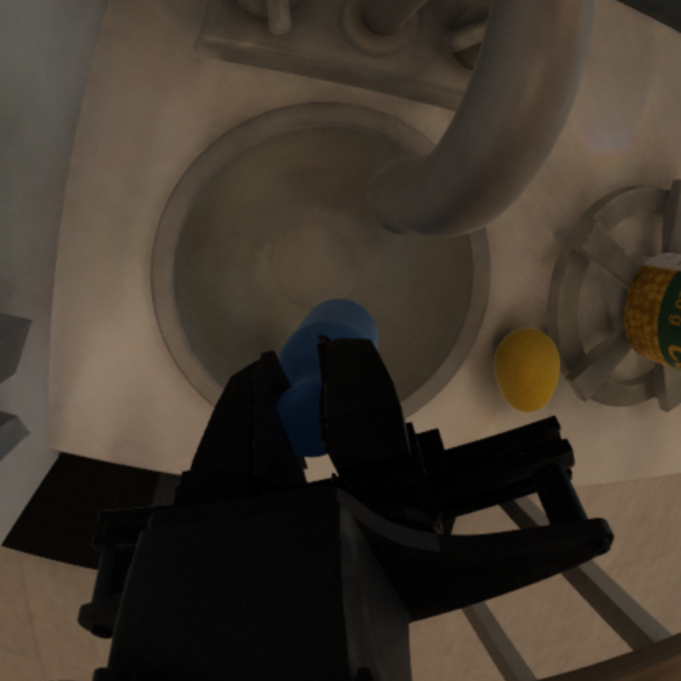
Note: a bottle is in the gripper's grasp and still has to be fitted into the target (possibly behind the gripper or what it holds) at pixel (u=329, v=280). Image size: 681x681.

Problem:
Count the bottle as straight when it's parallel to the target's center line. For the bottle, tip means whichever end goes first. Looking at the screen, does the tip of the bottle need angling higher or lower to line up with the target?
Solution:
Higher
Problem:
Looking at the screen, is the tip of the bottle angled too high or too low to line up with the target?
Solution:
Too low
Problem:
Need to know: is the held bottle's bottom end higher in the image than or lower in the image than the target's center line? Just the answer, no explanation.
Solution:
Lower
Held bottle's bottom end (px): (339, 336)
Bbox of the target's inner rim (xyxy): [174, 124, 473, 424]
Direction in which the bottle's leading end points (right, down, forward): [0.02, 0.00, 1.00]
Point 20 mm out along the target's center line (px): (337, 288)
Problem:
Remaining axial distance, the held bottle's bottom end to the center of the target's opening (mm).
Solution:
Can't tell exactly from nearly end-on: about 0 to 23 mm. A look from the side would help.
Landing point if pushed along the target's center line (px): (332, 326)
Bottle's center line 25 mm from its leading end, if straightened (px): (351, 353)
